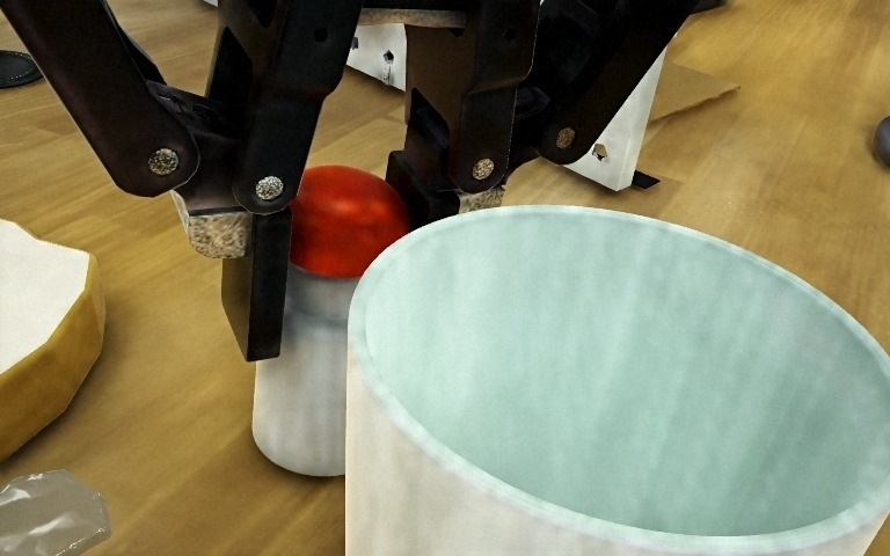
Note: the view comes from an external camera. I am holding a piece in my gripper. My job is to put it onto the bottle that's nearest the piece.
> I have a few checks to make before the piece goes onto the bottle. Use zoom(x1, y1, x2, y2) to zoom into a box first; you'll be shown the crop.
zoom(260, 160, 460, 360)
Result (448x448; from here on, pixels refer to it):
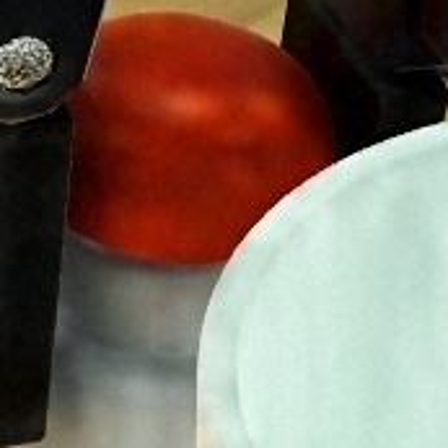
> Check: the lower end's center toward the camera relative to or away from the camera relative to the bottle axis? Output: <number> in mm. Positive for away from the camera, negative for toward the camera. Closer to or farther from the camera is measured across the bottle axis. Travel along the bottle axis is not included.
-2.3
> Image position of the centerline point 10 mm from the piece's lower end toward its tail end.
(188, 80)
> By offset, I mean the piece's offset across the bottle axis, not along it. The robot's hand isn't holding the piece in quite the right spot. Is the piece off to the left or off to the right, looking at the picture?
It's off to the right.
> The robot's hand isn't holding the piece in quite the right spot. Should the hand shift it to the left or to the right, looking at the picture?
It should shift it to the left.
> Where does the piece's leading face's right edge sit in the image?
(329, 186)
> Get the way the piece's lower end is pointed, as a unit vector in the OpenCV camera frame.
[-0.20, 0.76, 0.61]
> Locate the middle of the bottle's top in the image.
(165, 208)
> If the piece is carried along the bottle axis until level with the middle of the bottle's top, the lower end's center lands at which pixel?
(171, 220)
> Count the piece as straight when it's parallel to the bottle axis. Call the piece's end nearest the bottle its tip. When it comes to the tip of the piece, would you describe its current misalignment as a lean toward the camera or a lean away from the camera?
Away
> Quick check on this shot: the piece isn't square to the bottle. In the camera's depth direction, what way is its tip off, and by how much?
Away from the camera, 7°
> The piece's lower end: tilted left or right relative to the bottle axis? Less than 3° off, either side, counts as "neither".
Left
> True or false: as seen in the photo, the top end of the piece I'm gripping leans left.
False
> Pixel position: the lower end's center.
(174, 166)
